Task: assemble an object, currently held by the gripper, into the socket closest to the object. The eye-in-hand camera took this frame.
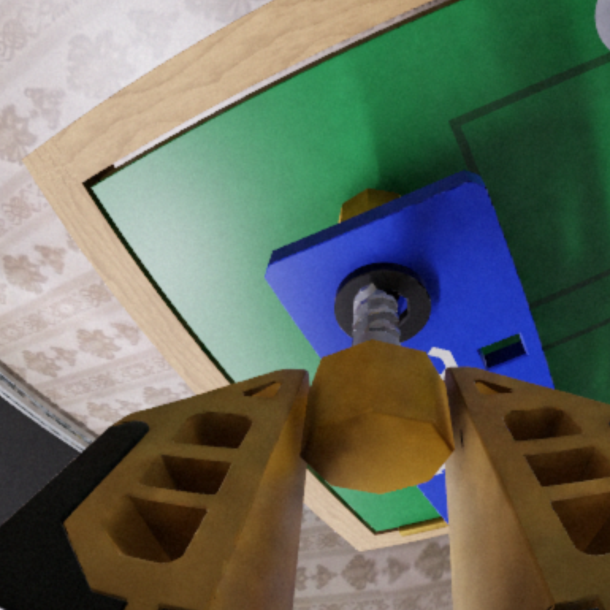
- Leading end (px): (375, 298)
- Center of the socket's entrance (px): (382, 310)
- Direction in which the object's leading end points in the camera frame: [0.05, -0.42, 0.91]
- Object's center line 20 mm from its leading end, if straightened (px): (377, 357)
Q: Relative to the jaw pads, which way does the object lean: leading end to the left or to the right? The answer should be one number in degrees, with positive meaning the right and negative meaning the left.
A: 0
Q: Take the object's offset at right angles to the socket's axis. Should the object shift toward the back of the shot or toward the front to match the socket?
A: Toward the back
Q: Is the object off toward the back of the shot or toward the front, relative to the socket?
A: Toward the front
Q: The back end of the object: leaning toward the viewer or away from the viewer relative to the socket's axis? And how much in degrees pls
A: 0 degrees
